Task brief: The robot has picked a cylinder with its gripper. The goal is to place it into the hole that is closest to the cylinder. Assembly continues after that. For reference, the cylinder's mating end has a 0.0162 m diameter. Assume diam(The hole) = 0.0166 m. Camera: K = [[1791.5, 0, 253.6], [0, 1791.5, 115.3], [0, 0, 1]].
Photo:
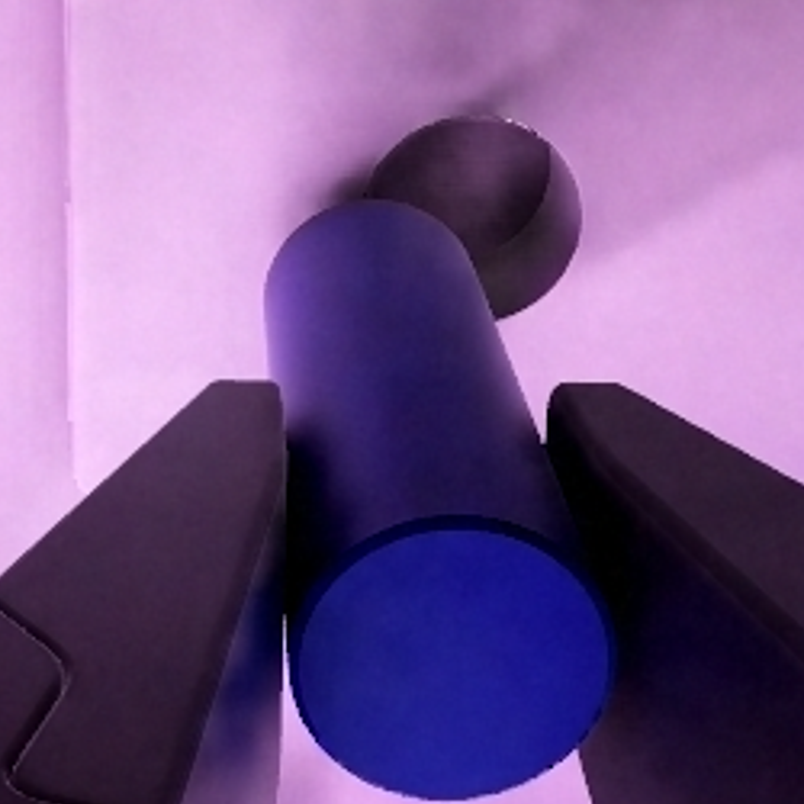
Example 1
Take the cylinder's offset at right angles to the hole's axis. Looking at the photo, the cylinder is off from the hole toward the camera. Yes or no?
No
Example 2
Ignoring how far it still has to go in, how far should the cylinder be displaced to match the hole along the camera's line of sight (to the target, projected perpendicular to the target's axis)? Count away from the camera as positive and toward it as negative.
-2.3 mm
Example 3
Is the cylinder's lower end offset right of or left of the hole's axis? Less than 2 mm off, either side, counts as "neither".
Left
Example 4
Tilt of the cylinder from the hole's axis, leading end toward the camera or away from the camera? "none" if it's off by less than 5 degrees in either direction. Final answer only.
none
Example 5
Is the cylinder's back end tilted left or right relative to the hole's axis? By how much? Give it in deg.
0 degrees
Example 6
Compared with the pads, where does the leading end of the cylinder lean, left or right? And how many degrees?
0 degrees
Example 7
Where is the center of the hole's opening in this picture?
(471, 221)
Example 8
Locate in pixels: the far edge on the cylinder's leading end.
(397, 393)
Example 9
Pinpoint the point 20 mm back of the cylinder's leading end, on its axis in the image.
(392, 414)
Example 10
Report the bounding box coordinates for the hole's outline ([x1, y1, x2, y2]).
[362, 116, 581, 324]
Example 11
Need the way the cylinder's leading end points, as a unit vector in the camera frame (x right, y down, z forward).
[-0.01, -0.27, 0.96]
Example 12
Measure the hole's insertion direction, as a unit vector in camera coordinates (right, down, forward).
[-0.01, -0.28, 0.96]
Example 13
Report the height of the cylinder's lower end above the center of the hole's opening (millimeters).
4.0
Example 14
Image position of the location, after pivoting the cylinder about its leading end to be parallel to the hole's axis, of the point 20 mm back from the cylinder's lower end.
(392, 415)
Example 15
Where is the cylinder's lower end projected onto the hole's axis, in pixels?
(478, 240)
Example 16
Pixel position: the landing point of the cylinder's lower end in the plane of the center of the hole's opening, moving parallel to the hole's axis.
(366, 278)
